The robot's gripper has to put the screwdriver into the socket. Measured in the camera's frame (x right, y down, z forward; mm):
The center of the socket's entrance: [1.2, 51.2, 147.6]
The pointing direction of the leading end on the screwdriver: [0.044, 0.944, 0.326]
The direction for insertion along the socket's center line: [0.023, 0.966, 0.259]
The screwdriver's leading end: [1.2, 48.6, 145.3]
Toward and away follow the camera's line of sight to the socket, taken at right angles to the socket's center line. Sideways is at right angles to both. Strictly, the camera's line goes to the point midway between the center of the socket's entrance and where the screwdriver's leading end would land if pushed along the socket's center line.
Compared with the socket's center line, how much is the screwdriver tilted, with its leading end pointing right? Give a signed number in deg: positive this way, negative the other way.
1
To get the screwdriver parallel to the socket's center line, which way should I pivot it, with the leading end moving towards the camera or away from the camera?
towards
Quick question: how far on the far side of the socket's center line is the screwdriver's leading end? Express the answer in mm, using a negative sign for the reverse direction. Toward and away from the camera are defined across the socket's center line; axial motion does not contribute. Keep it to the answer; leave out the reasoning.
-1.6
